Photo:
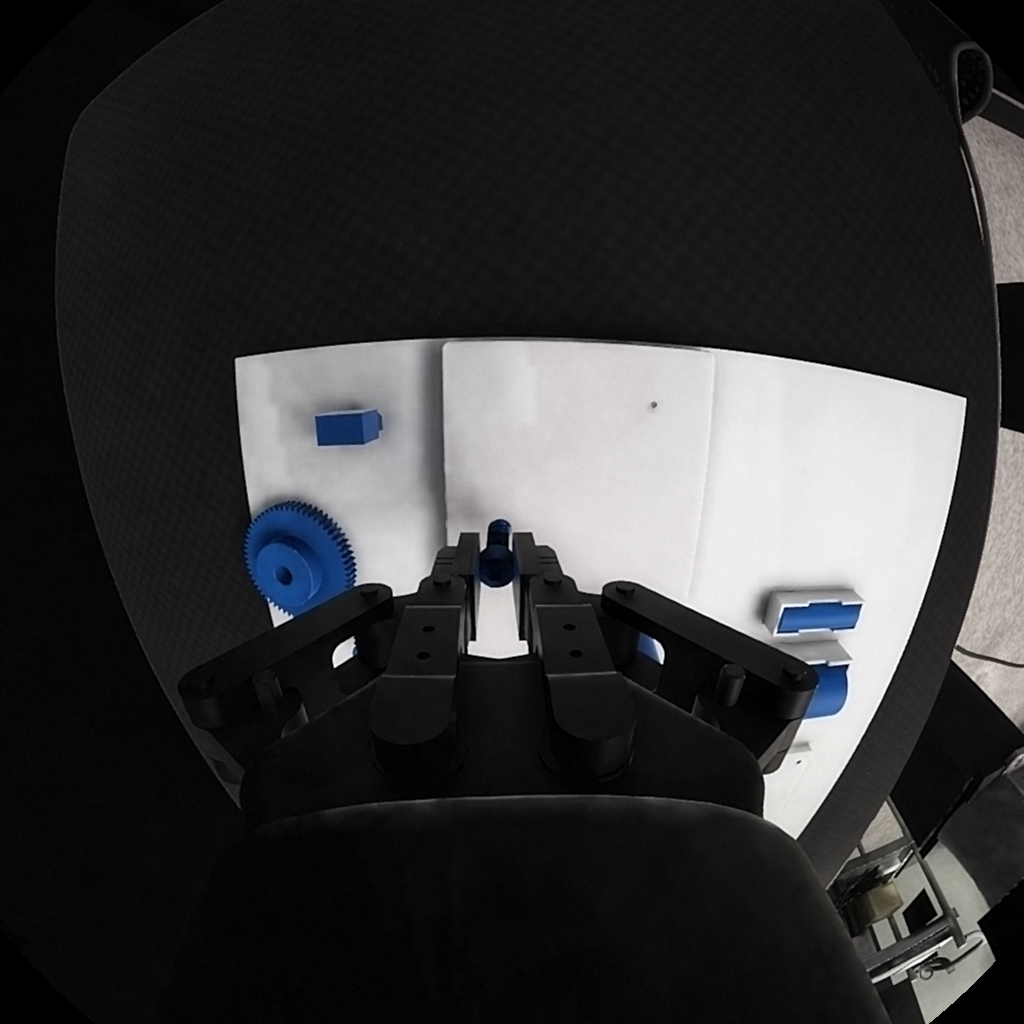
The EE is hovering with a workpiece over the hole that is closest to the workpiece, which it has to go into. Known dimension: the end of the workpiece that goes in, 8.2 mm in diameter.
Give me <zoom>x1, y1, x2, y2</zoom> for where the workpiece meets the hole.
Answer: <zoom>450, 480, 550, 580</zoom>
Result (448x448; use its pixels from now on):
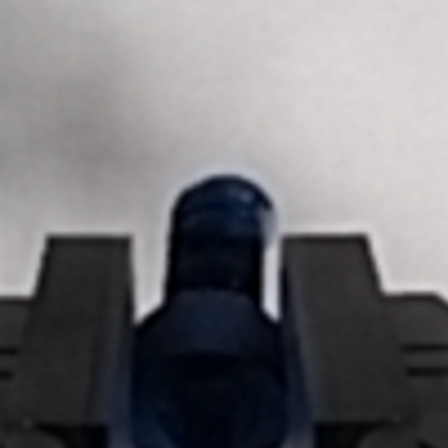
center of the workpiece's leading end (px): (217, 216)
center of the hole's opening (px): (226, 221)
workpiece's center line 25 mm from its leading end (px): (207, 393)
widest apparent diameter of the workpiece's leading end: 98 px
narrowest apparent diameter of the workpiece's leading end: 81 px
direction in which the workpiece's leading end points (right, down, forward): [0.01, -0.50, 0.86]
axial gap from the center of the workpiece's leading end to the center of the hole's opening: 11.0 mm
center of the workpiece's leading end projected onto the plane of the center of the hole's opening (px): (232, 175)
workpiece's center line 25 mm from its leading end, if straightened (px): (175, 331)

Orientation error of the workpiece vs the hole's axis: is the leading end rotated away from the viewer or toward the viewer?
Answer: toward

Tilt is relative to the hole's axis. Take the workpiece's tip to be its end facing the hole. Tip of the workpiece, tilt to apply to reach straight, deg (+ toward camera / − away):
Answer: -10°

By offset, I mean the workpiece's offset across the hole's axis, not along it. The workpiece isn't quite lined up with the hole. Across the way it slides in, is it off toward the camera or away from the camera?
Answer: toward

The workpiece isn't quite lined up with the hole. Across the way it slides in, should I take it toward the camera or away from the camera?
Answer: away

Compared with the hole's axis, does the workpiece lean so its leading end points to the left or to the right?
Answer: left
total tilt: 13 degrees
